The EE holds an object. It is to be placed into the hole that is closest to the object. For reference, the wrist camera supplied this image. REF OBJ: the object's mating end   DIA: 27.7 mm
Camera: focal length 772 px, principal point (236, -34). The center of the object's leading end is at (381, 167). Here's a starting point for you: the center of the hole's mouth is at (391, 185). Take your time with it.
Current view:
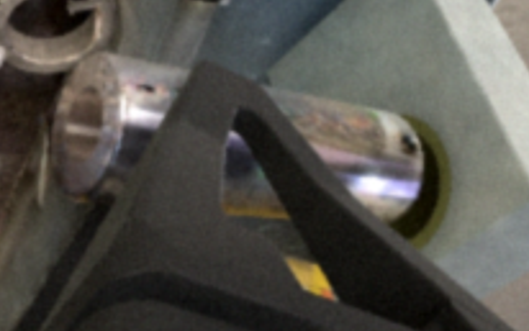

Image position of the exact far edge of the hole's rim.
(350, 173)

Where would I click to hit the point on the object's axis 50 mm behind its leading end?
(219, 146)

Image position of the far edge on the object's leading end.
(341, 157)

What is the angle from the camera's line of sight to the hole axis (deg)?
41°

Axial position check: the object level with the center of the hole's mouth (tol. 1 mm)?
No

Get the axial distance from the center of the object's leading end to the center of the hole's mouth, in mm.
10 mm

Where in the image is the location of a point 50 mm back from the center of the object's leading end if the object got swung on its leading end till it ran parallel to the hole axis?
(222, 122)

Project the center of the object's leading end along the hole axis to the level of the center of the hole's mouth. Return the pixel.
(407, 174)

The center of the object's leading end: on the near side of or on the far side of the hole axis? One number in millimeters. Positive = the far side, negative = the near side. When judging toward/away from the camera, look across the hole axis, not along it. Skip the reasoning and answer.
-4

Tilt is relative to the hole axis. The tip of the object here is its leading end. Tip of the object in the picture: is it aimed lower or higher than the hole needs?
higher
